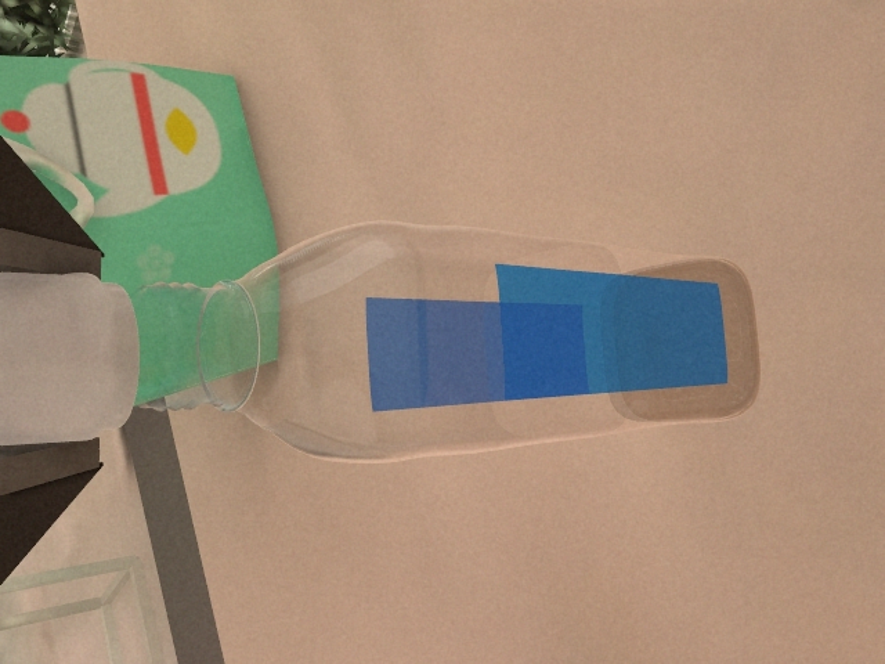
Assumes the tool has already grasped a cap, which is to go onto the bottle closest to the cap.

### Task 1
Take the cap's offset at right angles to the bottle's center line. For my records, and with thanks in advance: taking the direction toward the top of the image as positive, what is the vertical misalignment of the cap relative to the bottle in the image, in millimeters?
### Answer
-2 mm

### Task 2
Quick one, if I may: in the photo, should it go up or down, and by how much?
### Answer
Up, 2 mm

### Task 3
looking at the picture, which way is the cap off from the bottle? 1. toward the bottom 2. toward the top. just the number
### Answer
1
